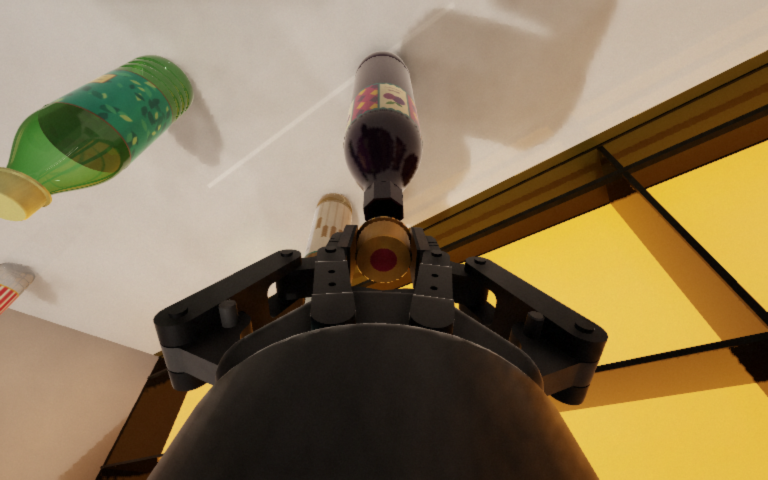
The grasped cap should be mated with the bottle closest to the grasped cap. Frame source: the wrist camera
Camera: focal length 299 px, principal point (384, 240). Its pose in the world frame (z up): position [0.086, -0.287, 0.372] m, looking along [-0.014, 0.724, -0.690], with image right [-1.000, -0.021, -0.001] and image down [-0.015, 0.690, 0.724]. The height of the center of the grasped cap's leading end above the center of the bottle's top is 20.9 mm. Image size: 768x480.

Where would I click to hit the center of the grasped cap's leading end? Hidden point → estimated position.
(383, 242)
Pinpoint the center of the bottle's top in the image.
(383, 213)
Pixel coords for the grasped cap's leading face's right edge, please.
(411, 242)
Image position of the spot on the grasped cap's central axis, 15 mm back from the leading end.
(383, 255)
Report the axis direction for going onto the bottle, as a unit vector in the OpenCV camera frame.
[0.00, -0.72, 0.69]
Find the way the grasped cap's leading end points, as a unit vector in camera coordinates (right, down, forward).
[0.00, -0.45, 0.89]
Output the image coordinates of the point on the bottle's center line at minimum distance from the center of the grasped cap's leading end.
(383, 237)
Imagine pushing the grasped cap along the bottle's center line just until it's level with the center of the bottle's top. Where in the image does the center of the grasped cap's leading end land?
(383, 218)
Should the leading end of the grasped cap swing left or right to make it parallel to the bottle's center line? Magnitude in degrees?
0°
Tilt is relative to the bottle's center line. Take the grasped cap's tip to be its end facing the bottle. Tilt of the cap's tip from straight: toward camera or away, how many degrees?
Away, 20°
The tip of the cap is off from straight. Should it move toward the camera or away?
toward
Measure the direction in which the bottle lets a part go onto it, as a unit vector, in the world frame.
[0.00, 0.00, -1.00]
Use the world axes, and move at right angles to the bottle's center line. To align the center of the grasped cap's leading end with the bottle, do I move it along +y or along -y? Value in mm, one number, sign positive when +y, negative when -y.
-3.9
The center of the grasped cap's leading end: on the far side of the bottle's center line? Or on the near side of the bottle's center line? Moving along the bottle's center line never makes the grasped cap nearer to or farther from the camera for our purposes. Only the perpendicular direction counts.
Far side
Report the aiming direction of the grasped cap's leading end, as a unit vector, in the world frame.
[0.00, 0.34, -0.94]
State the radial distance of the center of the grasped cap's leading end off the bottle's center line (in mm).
3.9 mm
